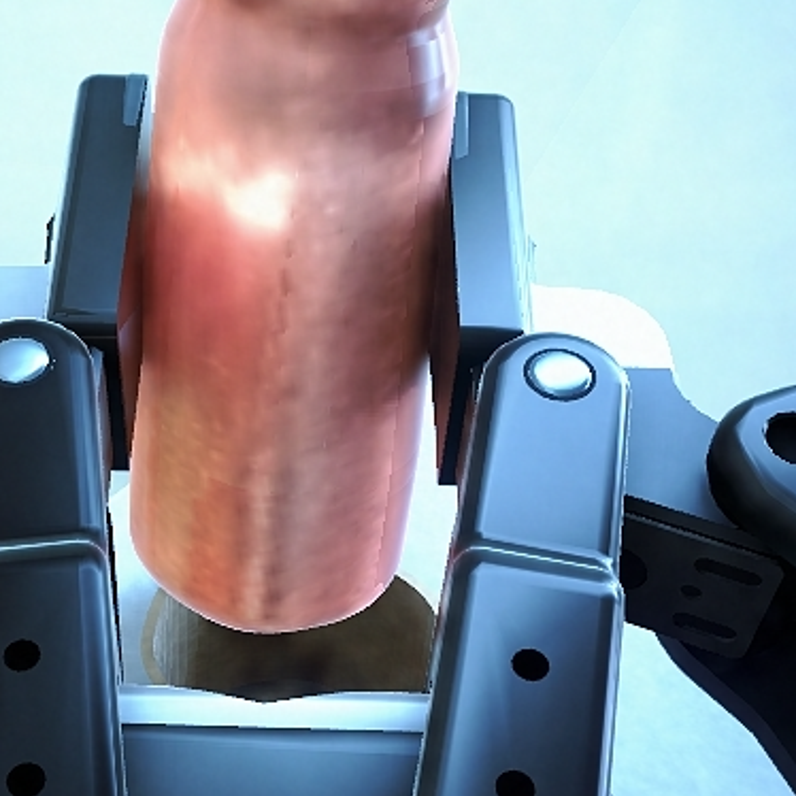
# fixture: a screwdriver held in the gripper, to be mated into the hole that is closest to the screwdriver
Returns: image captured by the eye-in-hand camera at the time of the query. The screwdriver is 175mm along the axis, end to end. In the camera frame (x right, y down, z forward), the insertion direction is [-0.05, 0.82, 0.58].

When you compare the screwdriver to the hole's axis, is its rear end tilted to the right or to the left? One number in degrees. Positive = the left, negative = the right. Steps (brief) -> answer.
Leading end at (266, 552)
50 mm back along its center line: (300, 177)
If it were straight, that would be at (292, 177)
The difference has a component of 7.9 px to the right
At about 9.91 px/mm, that's 7.9 / 9.91 = 0.8 mm
Its rear end leans asin(0.8 / 50) = 1° that way, so its leading end points to the left
So: -1
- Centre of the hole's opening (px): (298, 635)
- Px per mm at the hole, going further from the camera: 5.6
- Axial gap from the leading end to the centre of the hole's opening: 13.8 mm
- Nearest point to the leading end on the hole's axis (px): (305, 552)
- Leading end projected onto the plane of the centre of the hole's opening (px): (261, 635)
